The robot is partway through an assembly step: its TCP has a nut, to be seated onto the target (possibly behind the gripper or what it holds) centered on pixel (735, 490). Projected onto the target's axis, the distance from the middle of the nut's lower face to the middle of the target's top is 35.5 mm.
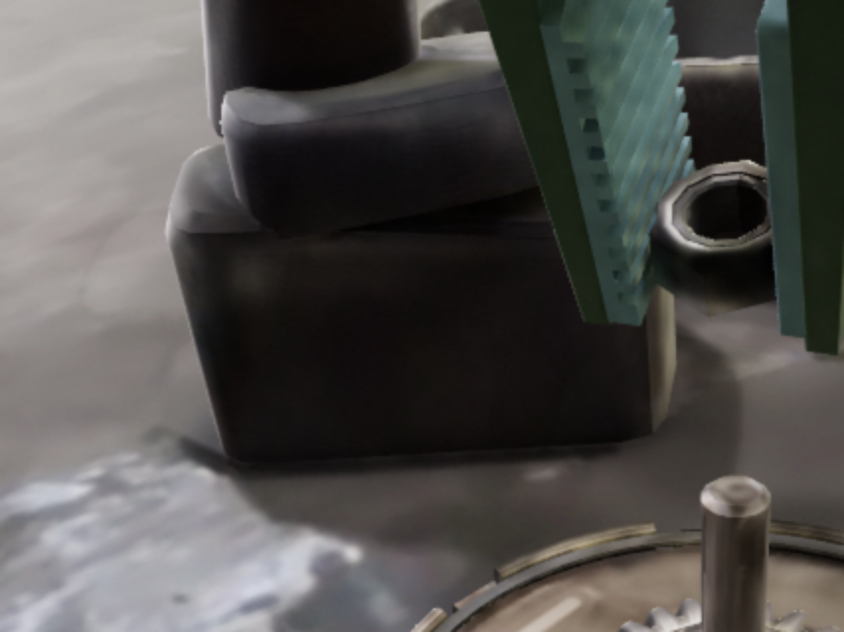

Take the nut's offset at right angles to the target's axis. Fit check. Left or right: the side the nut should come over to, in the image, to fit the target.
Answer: Right

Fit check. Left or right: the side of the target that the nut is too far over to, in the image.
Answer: Left

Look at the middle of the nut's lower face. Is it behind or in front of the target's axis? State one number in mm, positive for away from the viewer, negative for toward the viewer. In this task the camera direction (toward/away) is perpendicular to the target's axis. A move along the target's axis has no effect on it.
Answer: 0.3

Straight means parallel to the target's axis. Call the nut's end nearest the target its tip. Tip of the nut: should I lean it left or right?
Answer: Left.

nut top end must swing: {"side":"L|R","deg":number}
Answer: {"side":"R","deg":4}

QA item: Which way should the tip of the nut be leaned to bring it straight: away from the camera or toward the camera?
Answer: The tip should be leaned 18° toward the camera.

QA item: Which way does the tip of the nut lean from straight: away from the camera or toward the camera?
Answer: The tip leans 18° away from the camera.
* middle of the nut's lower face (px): (730, 258)
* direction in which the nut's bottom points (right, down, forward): [0.31, 0.59, 0.74]
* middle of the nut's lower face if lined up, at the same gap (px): (740, 259)
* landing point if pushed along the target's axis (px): (727, 488)
